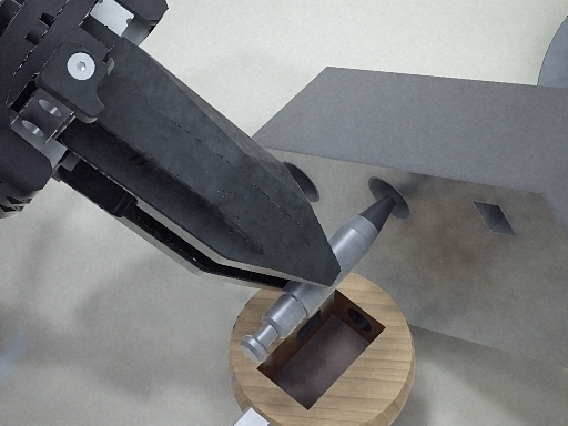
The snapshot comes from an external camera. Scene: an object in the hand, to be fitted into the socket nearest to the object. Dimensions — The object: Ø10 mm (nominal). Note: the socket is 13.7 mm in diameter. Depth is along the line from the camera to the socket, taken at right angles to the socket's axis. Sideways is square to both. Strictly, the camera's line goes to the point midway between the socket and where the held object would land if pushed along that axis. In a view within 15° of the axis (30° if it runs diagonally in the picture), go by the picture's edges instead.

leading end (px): (390, 199)
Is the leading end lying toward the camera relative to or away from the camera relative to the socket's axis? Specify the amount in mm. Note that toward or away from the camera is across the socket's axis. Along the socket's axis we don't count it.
0 mm
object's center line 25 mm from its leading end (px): (329, 266)
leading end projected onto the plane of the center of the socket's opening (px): (391, 199)
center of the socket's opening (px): (390, 198)
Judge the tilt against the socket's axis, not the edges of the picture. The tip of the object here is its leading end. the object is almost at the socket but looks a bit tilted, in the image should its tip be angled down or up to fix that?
its tip should be angled down.
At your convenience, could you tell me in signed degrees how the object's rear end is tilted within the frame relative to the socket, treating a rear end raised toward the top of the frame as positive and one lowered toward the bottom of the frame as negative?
-2°
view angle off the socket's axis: 66 degrees
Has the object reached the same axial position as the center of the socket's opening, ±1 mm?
yes
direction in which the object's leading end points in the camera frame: [0.64, -0.68, 0.35]
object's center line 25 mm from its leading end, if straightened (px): (326, 263)
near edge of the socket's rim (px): (397, 191)
